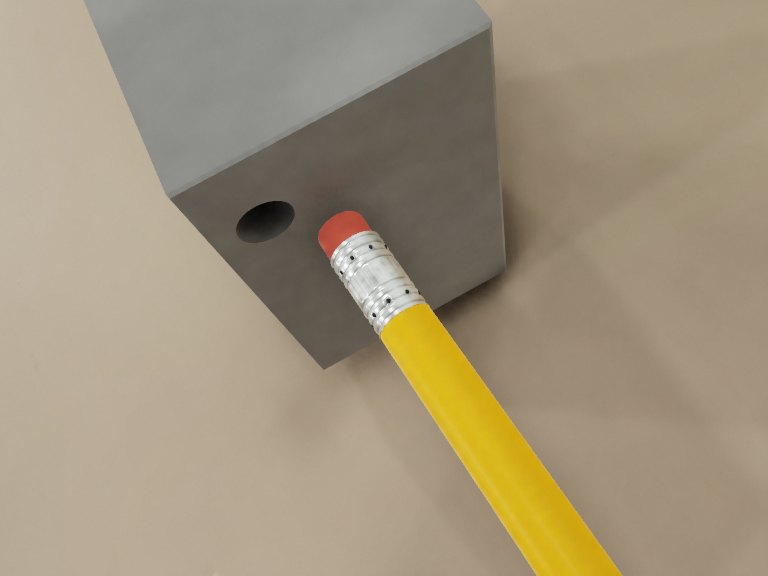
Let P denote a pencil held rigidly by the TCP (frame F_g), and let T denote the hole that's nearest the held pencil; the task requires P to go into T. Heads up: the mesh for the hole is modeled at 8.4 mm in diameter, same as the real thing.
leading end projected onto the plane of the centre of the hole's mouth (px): [319, 191]
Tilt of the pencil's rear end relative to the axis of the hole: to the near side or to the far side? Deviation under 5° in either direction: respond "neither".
neither
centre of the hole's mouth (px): [265, 222]
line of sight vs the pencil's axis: 58°
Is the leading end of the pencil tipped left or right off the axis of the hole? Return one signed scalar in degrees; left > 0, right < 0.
5
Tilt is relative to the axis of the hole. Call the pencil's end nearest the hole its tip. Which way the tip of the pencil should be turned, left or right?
It should be turned to the right.
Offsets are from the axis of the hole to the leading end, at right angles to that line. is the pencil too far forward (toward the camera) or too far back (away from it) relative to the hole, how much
too far forward, 0.7 mm
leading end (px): [338, 226]
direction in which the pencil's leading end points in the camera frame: [-0.51, -0.74, 0.43]
